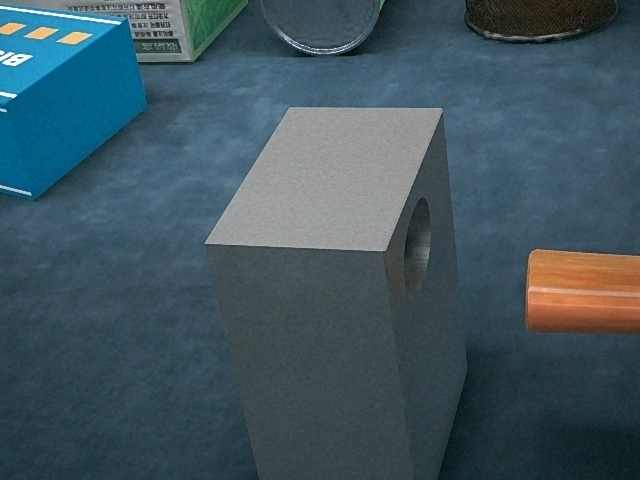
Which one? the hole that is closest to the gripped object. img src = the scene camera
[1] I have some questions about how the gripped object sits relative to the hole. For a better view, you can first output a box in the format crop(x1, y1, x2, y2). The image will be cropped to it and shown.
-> crop(300, 60, 640, 400)
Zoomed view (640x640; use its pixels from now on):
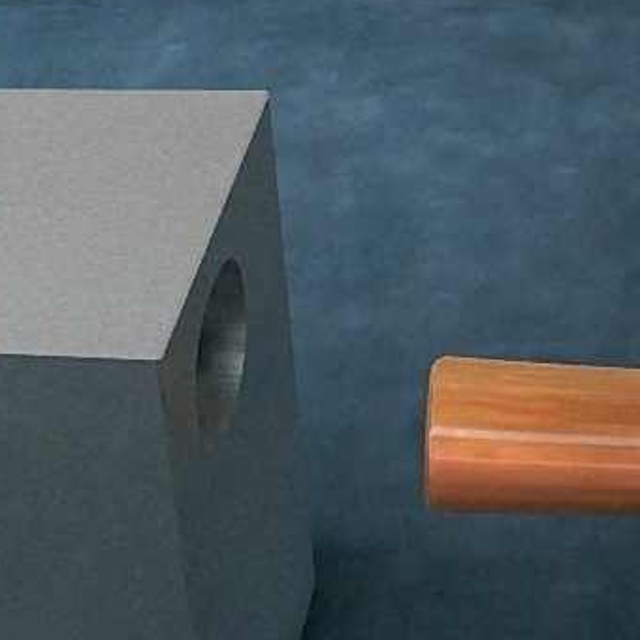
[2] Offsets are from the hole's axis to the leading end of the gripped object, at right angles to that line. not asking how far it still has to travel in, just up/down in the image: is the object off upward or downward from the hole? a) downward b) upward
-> a
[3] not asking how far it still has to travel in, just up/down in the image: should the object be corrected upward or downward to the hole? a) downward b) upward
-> b
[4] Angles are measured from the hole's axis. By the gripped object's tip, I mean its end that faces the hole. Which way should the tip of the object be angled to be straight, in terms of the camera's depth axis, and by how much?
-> Away from the camera, 5.5°
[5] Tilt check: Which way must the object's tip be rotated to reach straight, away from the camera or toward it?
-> The tip must be rotated 5.5° away from the camera.
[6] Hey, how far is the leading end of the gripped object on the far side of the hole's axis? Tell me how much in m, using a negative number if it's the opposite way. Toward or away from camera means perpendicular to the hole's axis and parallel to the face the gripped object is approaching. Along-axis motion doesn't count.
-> 0.009
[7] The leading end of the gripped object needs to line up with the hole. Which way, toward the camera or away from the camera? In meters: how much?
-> 0.009 m toward
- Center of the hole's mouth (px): (222, 353)
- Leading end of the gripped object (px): (428, 434)
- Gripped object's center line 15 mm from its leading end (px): (529, 438)
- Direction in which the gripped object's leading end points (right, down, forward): [-0.98, -0.03, 0.21]
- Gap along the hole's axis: 0.030 m
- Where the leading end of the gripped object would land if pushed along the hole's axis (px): (231, 424)
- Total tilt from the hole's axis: 5.6°
